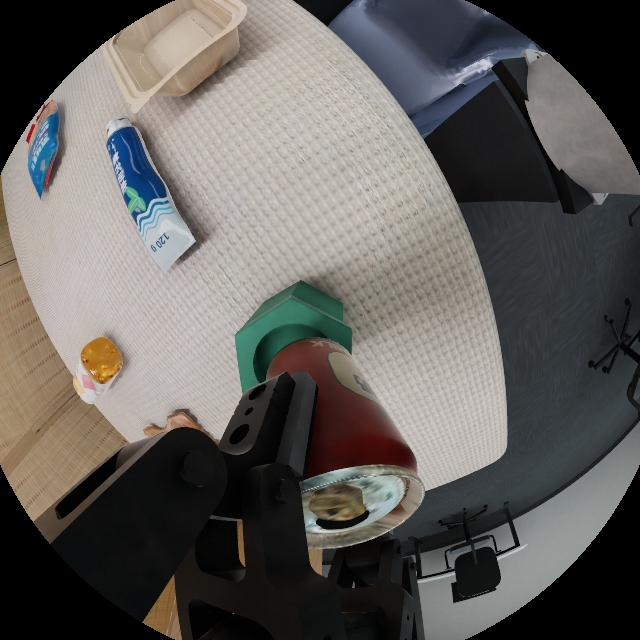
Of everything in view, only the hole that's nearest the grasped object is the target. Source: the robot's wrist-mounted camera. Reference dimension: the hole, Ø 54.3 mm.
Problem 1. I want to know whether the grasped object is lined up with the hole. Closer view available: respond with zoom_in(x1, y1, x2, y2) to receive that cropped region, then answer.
zoom_in(120, 180, 480, 540)
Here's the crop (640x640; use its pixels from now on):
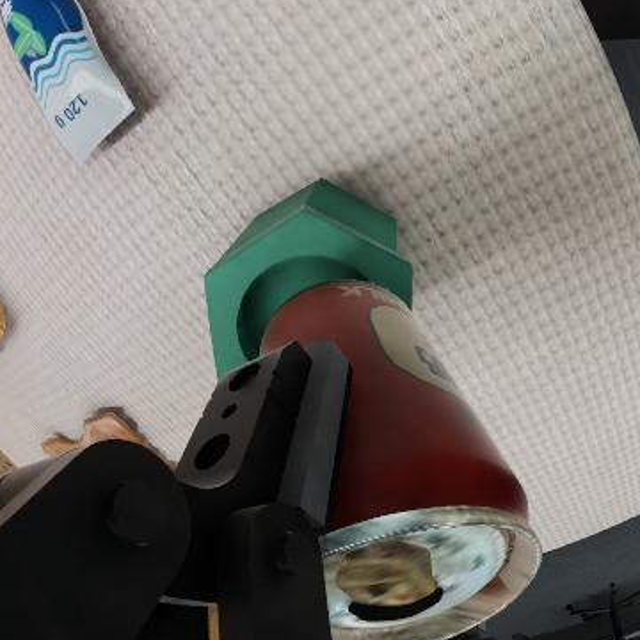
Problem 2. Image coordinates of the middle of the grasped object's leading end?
[341, 354]
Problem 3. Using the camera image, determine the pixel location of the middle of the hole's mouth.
[311, 328]
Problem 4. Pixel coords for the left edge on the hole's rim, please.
[237, 337]
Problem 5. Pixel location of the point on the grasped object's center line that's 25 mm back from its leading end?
[352, 399]
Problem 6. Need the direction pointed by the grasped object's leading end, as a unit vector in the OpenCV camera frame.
[-0.14, -0.27, 0.95]
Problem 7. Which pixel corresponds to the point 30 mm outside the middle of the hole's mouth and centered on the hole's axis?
[313, 364]
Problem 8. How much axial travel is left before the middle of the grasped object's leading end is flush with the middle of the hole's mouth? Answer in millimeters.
18.9 mm
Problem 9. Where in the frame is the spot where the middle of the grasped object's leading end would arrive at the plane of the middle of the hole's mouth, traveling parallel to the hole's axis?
[337, 333]
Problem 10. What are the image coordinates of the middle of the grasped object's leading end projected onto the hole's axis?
[312, 349]
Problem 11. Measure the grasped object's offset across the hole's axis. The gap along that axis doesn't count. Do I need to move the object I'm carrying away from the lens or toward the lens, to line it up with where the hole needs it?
I need to move it toward the lens.
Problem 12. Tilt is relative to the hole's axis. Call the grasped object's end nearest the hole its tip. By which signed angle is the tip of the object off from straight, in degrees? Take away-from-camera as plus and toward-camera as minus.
-6.2°
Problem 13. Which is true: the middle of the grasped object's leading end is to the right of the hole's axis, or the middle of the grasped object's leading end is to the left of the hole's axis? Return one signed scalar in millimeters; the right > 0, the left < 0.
9.1
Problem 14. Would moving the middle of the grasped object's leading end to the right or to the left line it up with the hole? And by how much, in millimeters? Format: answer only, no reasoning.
left, 9.1 mm
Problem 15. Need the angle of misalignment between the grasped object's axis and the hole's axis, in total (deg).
6.3 degrees
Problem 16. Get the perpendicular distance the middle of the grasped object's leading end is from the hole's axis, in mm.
9.6 mm
